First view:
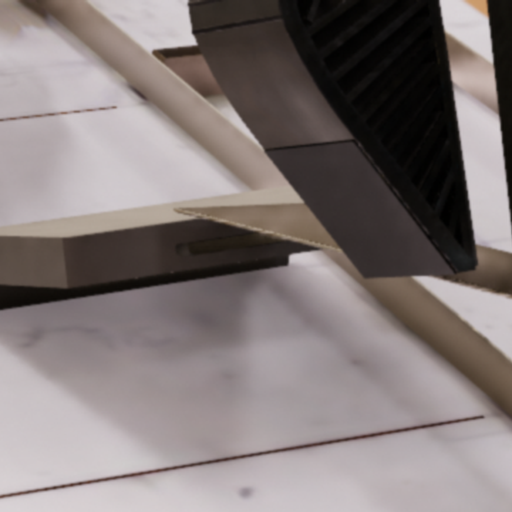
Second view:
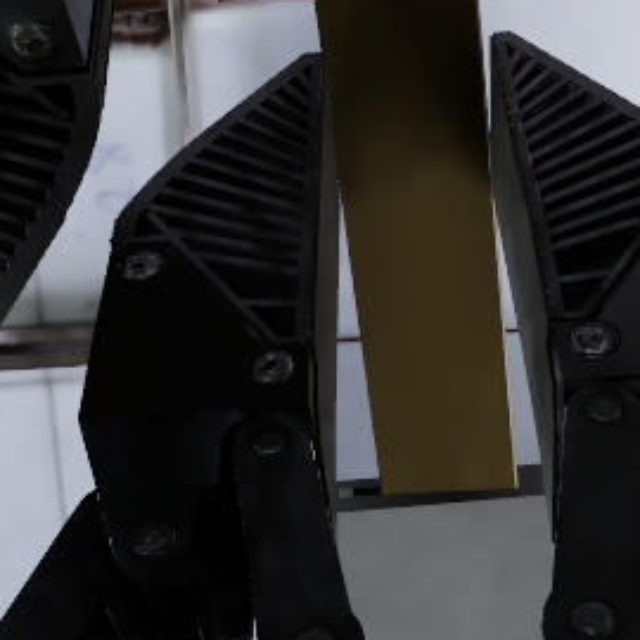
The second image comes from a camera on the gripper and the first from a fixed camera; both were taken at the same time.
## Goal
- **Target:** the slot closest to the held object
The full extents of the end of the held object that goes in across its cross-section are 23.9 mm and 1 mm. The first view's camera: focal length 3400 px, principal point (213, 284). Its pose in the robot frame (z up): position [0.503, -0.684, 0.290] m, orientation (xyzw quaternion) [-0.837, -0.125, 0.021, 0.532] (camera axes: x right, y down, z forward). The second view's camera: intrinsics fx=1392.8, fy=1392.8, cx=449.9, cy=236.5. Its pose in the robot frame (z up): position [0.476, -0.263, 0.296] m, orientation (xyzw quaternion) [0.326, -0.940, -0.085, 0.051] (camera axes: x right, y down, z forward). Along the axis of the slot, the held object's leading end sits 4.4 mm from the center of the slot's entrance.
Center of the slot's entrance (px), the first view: (255, 239)
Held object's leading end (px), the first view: (238, 207)
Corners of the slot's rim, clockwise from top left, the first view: (188, 243), (320, 223), (321, 235), (189, 255)
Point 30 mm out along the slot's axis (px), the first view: (352, 241)
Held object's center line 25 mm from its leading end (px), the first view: (323, 229)
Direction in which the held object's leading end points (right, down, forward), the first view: [-0.52, -0.15, 0.84]
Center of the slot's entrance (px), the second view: (420, 486)
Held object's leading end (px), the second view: (449, 489)
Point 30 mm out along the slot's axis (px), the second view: (408, 358)
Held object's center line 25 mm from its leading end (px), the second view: (436, 369)
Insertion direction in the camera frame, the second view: [0.05, 0.82, 0.57]
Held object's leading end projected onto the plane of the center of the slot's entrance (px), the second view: (451, 507)
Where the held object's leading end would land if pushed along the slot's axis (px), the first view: (224, 207)
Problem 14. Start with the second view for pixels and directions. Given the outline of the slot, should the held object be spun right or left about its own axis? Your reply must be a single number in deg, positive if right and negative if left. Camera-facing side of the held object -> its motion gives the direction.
5
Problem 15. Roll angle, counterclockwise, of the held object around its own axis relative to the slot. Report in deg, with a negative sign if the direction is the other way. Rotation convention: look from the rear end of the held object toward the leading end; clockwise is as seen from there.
-5
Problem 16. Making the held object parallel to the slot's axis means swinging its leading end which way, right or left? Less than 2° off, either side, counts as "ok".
ok
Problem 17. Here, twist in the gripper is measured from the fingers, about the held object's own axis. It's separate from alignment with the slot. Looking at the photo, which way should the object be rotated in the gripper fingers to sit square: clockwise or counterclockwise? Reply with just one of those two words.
counterclockwise
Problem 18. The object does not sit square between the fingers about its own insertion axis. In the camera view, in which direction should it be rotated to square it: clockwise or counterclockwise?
Counterclockwise
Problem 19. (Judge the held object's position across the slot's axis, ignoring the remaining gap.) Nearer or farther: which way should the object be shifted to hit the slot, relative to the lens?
Farther
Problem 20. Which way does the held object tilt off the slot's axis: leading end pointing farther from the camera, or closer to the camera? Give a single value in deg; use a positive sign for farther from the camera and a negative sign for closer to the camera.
-8
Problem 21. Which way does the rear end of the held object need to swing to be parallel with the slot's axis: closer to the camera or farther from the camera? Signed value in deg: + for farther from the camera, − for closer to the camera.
-8
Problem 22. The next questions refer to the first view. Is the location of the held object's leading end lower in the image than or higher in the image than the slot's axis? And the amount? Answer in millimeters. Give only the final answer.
5.0 mm higher
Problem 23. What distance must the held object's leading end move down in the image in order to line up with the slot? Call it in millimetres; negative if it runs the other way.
5.0
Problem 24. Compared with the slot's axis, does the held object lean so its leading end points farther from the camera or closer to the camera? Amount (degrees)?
2° closer
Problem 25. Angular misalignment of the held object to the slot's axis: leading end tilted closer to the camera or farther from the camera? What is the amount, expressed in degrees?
2° closer
